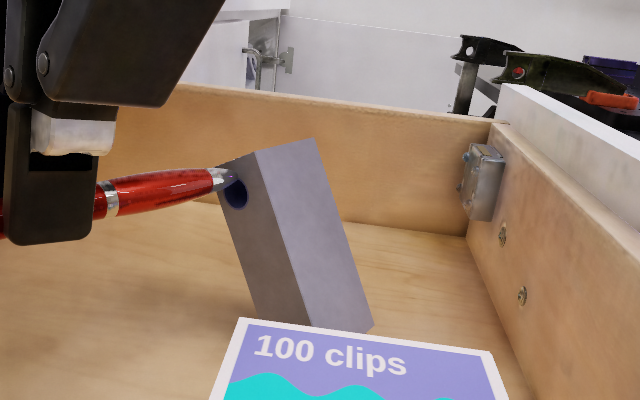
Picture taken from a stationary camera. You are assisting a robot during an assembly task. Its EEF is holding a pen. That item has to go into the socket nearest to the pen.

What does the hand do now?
Swing the pen's tail end 4 deg down in the image and 4 deg toward the camera, pivoting on its leading end. Shift the pen 0.7 cm down in the image and 0.3 cm away from the camera. Then guide it straight in.

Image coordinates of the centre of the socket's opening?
x=235, y=193

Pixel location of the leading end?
x=235, y=176

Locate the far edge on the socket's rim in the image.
x=225, y=196

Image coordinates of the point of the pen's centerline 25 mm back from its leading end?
x=182, y=185

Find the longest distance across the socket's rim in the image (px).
31

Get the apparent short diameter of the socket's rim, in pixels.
22

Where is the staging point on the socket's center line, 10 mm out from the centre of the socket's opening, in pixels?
x=217, y=199

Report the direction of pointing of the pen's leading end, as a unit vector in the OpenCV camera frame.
[0.63, -0.17, 0.76]

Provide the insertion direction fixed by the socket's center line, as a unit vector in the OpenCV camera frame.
[0.56, -0.23, 0.80]

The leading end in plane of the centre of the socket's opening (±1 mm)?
Yes

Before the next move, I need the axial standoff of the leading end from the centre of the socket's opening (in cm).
0.1

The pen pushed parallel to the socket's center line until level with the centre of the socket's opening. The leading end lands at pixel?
x=236, y=175

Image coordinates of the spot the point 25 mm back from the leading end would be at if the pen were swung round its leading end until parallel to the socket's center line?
x=187, y=189
